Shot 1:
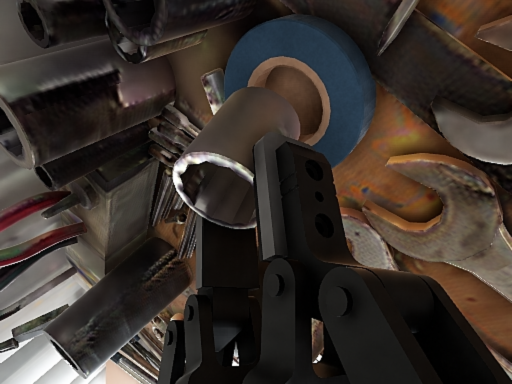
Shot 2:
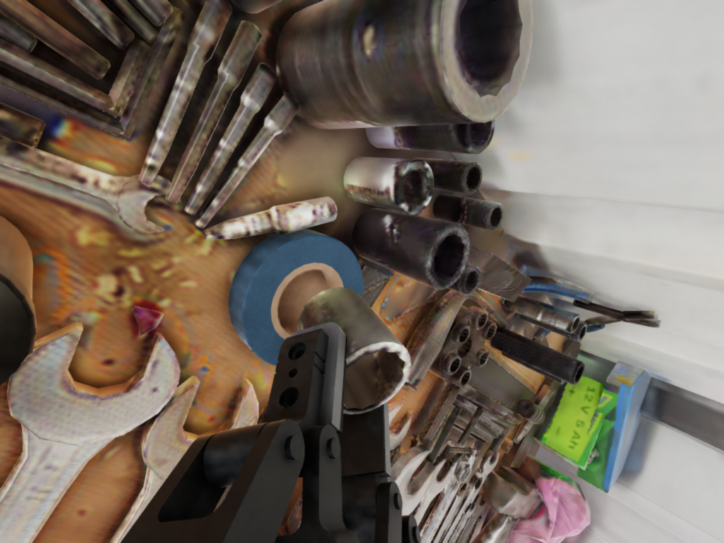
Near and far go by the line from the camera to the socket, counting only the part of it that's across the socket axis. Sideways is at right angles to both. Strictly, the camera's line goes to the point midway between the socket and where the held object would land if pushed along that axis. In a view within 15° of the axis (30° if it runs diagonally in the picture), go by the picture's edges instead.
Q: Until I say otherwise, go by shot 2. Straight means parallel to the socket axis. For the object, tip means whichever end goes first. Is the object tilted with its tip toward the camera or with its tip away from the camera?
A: It's tilted 3.7° with its tip away from the camera.

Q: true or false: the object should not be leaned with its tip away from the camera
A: true

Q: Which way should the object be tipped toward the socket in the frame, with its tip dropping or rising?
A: dropping

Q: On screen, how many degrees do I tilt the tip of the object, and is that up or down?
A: 16.5°, down

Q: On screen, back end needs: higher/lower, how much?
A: Higher, 16.5°
